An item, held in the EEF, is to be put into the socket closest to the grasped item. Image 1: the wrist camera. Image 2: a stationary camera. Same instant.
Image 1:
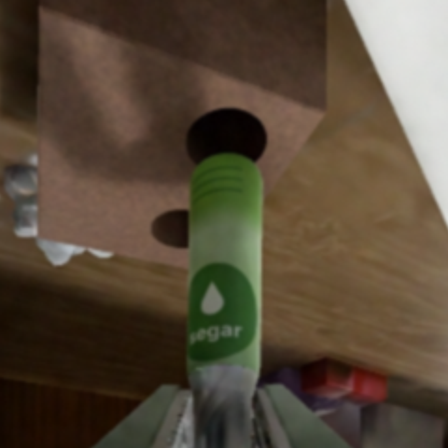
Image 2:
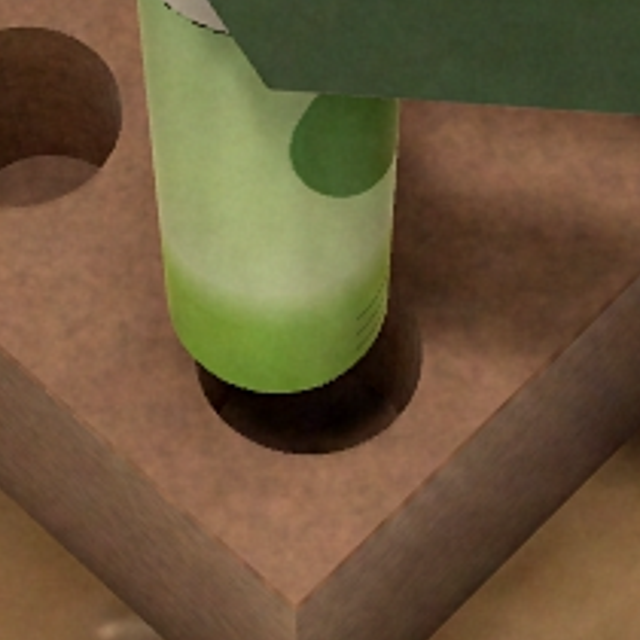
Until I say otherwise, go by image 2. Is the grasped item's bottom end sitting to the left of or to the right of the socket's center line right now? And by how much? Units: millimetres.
Left, 2.6 mm
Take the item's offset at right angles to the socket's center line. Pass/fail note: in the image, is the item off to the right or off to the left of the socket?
Off to the left
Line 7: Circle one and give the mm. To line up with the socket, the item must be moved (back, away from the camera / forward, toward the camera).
Forward, toward the camera, 1.1 mm
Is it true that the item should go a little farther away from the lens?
No
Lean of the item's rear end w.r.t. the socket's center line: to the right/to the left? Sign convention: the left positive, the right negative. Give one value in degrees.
-1
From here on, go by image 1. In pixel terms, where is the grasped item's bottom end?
(225, 178)
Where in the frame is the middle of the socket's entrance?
(225, 143)
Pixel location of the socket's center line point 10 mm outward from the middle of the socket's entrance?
(225, 182)
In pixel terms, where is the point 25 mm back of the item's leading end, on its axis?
(226, 272)
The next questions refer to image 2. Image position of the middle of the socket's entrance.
(307, 349)
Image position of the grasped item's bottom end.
(276, 302)
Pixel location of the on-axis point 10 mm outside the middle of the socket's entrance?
(306, 296)
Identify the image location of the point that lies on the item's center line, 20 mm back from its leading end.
(274, 186)
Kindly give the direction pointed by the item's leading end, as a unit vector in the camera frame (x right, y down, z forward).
[0.15, 0.43, 0.89]
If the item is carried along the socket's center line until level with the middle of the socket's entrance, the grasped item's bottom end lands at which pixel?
(278, 339)
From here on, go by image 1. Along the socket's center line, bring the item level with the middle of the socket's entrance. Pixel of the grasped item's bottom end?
(225, 152)
